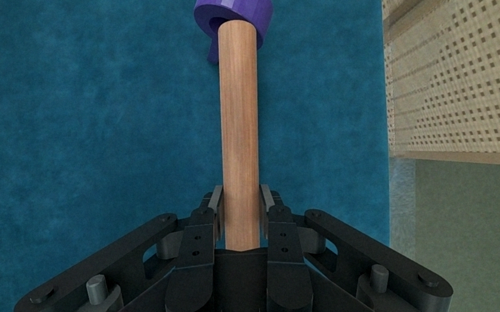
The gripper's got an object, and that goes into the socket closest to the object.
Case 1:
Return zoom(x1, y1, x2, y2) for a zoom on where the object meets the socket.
zoom(110, 0, 310, 200)
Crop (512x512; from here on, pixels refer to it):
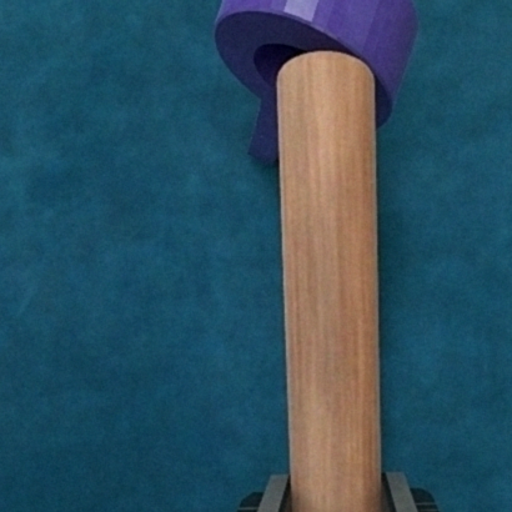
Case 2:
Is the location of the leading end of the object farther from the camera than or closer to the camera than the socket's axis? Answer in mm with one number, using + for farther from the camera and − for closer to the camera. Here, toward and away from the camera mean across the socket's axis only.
-18.8
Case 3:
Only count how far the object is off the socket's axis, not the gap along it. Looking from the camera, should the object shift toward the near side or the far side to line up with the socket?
Far side
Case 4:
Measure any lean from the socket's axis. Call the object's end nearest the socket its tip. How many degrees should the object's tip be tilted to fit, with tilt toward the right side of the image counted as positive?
20°
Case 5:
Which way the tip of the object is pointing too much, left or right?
It points too much to the left.
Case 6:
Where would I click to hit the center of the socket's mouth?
(304, 81)
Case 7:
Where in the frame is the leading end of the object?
(325, 73)
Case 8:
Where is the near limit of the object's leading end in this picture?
(334, 47)
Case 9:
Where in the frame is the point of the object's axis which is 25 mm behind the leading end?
(328, 174)
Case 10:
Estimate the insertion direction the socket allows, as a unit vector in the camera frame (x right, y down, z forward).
[0.32, -0.95, -0.03]
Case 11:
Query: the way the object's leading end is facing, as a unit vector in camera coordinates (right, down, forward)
[-0.02, -0.99, -0.10]
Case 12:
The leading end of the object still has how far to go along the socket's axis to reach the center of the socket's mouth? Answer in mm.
4.8 mm
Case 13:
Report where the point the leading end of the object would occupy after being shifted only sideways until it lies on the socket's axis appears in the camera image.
(298, 97)
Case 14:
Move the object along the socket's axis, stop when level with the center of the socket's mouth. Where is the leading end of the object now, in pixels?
(331, 55)
